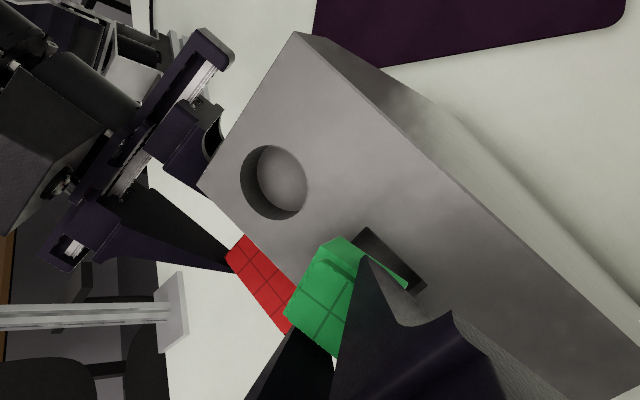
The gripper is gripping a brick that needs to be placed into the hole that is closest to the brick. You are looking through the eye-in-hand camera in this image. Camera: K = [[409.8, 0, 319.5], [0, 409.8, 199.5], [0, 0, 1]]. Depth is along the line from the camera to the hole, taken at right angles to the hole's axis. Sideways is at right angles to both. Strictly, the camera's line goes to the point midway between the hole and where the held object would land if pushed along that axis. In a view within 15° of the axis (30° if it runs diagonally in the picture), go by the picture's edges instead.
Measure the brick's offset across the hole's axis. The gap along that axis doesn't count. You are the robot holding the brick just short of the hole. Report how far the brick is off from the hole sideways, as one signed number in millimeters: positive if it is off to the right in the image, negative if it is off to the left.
-3 mm
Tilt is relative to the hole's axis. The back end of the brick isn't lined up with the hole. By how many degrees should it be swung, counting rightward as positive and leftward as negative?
+6°
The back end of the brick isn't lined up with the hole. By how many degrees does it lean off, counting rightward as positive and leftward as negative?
-6°
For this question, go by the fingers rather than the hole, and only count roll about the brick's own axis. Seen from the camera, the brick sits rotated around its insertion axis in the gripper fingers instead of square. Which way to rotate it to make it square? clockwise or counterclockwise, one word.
clockwise
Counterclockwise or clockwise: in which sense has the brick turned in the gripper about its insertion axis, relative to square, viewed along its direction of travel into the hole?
Counterclockwise
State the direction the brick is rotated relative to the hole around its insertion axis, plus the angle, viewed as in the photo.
counterclockwise, 14°
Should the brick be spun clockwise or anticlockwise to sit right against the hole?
clockwise
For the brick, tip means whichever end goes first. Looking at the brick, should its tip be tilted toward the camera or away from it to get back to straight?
toward
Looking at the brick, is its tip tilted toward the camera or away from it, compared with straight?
away
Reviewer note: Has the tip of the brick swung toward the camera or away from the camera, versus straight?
The tip has swung 8° away from the camera.
